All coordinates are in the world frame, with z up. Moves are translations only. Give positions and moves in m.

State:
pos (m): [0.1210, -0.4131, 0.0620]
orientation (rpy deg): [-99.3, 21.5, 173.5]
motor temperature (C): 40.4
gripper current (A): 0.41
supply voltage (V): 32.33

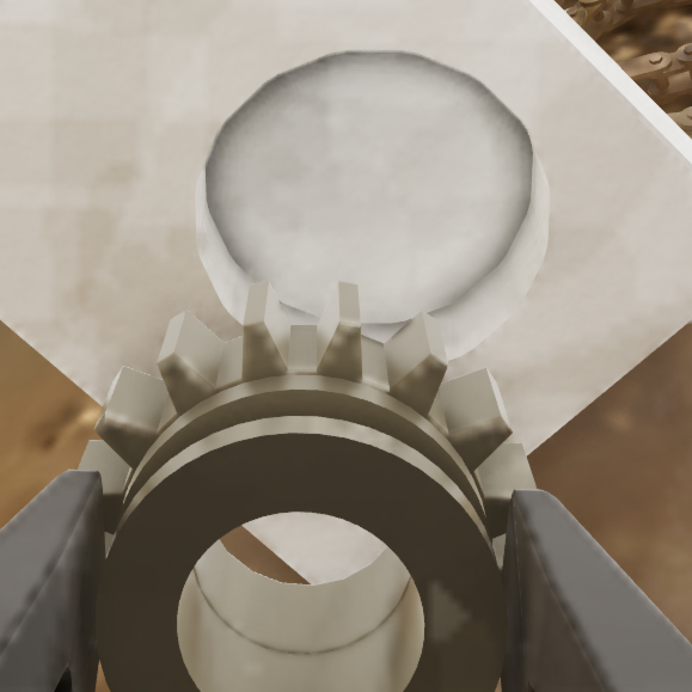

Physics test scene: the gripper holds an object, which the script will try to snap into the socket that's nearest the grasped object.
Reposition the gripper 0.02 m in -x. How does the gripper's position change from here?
[-0.0200, 0.0000, 0.0000]
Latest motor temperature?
40.4 C
